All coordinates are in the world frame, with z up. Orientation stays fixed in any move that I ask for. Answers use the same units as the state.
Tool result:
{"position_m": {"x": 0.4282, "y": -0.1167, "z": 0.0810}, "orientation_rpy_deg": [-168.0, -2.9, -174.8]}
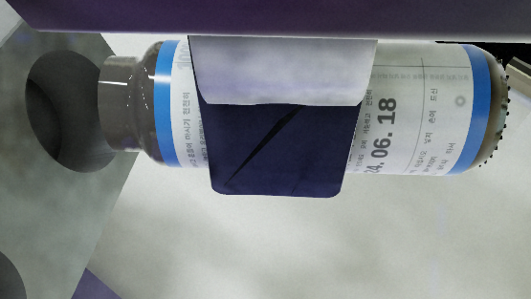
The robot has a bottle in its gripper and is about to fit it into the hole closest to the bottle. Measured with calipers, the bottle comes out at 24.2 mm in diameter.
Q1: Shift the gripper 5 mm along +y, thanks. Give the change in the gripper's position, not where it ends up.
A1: {"x": 0.0000, "y": 0.0050, "z": 0.0000}

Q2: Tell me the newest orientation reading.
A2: [-168.0, -2.9, -174.8]
